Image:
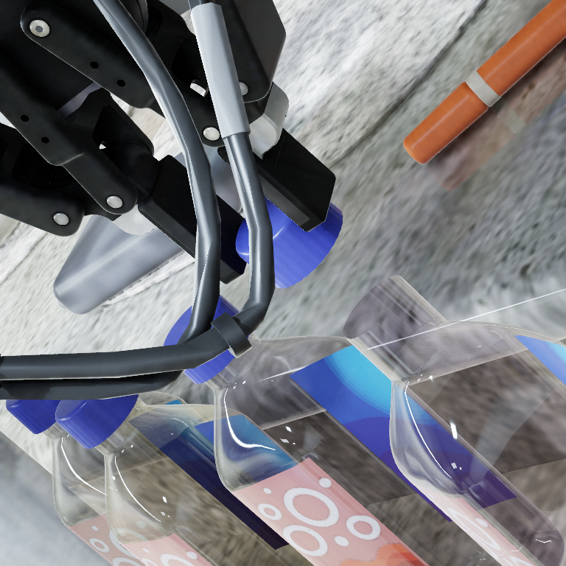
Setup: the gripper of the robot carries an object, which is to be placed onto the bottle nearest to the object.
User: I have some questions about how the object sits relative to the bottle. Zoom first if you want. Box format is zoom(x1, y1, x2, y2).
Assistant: zoom(200, 190, 420, 410)
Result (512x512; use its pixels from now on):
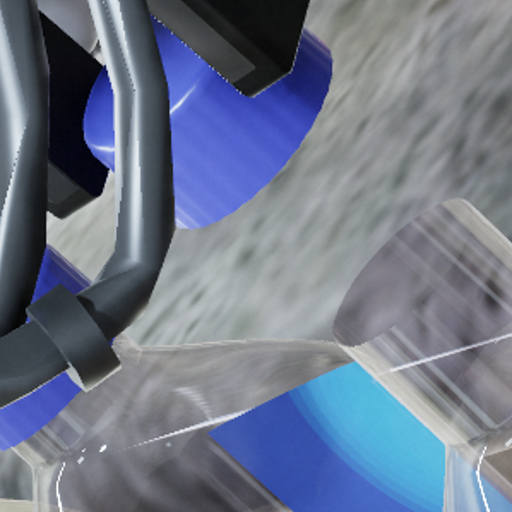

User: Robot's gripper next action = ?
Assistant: Tilt the object's tail end 3° up in the image and 6° away from the camera, pivoting on its leading end. Shift the object 1 mm up in the image. Then guide it straight on.

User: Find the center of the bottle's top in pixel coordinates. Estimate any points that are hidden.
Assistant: (403, 271)

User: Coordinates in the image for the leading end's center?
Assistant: (248, 132)

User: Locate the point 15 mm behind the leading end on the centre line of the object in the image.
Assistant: (167, 64)

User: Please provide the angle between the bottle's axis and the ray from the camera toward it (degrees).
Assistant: 70°

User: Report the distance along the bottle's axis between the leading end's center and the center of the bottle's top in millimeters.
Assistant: 29 mm

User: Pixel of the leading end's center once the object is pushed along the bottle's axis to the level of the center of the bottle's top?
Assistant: (399, 276)

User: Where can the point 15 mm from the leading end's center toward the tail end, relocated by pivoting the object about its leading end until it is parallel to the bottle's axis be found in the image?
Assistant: (168, 57)
